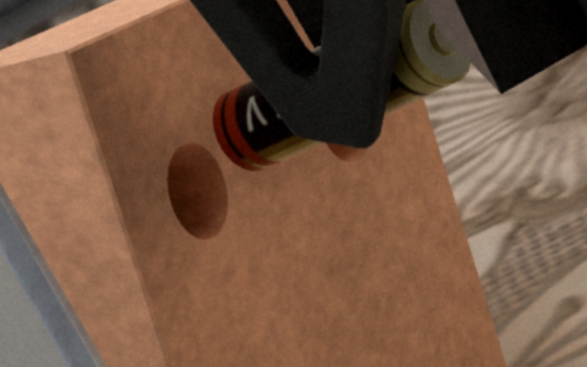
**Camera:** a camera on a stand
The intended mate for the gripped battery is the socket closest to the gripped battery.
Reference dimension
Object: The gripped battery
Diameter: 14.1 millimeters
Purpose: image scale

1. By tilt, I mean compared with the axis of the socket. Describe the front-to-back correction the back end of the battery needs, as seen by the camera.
Leaning away from the camera

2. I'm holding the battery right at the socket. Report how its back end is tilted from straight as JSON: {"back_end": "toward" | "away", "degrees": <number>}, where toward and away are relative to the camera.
{"back_end": "toward", "degrees": 12}

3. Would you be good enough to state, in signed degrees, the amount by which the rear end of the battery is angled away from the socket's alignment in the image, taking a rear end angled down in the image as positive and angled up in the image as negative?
-8°

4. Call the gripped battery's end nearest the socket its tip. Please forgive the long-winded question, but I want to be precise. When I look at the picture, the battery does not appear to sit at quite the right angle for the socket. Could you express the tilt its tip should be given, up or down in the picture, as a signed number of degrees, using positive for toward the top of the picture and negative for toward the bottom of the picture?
+8°

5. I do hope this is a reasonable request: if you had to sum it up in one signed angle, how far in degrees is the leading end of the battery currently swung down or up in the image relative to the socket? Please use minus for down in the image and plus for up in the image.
-8°

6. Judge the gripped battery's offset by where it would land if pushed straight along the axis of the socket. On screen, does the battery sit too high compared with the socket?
Yes
